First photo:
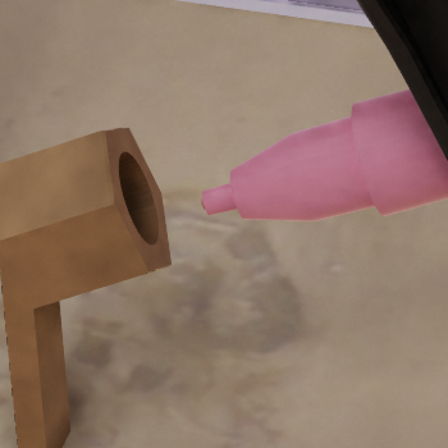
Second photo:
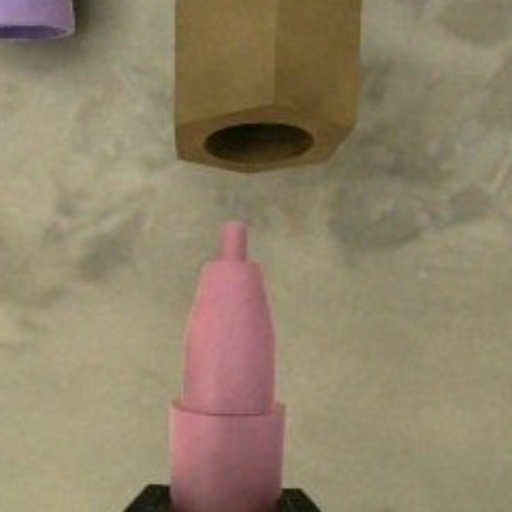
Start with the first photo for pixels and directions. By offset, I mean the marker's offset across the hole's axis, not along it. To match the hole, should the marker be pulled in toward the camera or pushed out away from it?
Pushed out
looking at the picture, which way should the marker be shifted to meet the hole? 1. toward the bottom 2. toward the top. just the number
2
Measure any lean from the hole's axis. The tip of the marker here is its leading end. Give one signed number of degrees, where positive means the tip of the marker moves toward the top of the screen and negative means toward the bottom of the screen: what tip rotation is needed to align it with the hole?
-3
